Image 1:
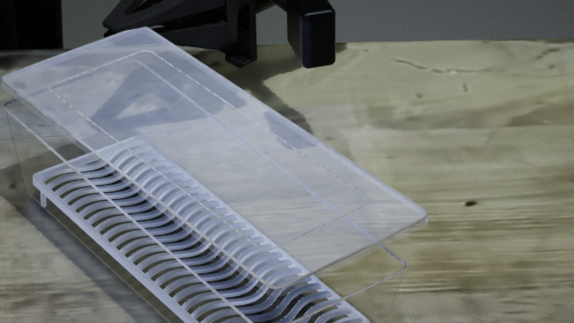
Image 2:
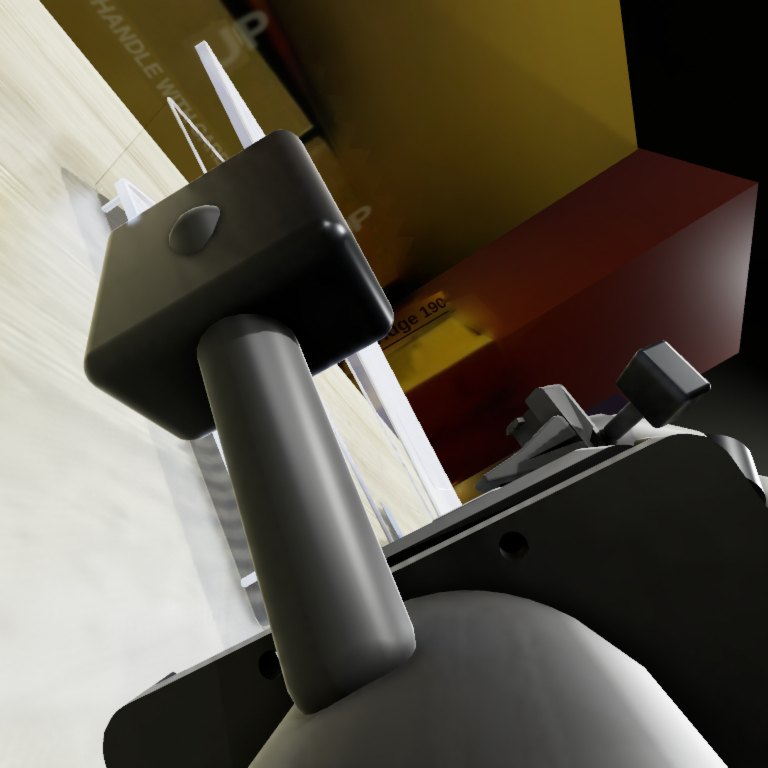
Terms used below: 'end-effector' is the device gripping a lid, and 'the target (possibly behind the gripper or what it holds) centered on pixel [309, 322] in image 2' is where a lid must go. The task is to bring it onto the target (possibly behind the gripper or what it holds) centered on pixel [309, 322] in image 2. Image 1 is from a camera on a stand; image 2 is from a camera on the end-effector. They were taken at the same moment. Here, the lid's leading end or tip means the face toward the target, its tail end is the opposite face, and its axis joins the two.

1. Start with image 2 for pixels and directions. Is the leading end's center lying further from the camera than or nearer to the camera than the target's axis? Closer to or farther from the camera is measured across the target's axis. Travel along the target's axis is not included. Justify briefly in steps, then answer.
Image 2: leading end at (335, 300), target at (309, 322)
Image 1: leading end at (201, 149), target at (193, 180)
Let g be the gap along the axis, d the offset away from image 2's camera, and s the offset downward in image 2
s ≈ -2.2 mm
In image 2 it looks 17.8 mm out along the axis: 0.98 g + 0.17 d = 17.8
In image 1 it looks 18.5 mm out along the axis: 0.82 g - 0.53 d + 0.22 s = 18.5
Solving: g = 19.2 mm, d = -6.1 mm
=> nearer

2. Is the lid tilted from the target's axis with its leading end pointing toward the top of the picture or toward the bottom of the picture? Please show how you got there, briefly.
Leading end at (335, 300)
10 mm back along its center line: (351, 291)
If it were straight, that would be at (350, 290)
The difference has a component of 1.1 px toward the bottom of the picture
At about 1.93 px/mm, that's 1.1 / 1.93 = 0.6 mm
Its tail end leans asin(0.6 / 10) = 3° that way, so its leading end points toward the top of the picture
=> up

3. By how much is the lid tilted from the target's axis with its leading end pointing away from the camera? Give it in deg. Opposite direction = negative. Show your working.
If it were straight, the lid would be seen about 84° from end-on
It's seen about 84° from end-on
Its tail end leans 84 - 84 = 0°
=> 0
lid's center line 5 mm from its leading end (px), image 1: (200, 142)
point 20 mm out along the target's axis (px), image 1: (193, 152)
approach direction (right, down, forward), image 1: [-0.04, 0.83, 0.56]
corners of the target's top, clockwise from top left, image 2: (164, 90), (263, 206), (450, 548), (414, 585)
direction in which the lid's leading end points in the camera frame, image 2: [-0.87, 0.48, 0.09]
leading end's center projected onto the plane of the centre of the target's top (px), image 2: (305, 320)
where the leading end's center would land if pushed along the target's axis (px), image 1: (200, 176)

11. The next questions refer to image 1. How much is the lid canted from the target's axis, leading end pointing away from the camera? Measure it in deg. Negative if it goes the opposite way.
-1
